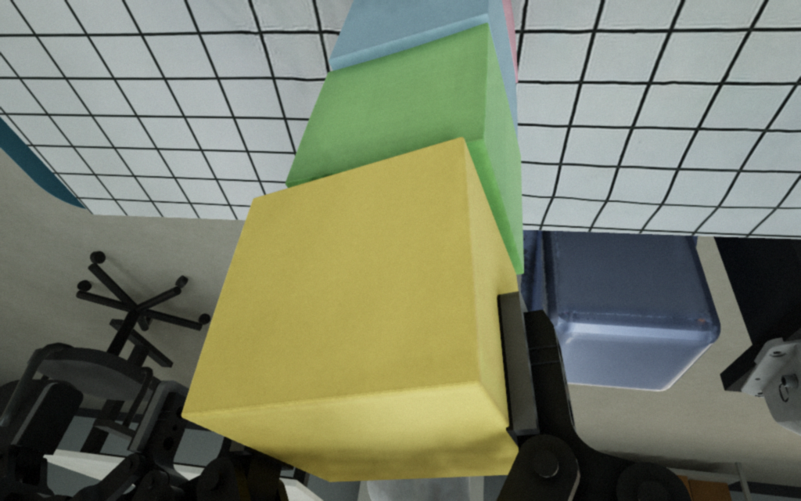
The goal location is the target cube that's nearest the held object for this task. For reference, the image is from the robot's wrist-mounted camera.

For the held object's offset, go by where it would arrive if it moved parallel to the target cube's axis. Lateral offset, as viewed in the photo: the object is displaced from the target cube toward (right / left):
Left

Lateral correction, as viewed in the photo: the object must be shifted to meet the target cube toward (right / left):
Right

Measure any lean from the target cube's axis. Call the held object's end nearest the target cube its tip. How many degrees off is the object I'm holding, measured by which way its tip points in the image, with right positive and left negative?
-5°

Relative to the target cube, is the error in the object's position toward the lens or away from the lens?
Toward the lens

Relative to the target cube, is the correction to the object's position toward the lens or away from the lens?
Away from the lens

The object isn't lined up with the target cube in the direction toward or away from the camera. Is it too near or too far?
Too near
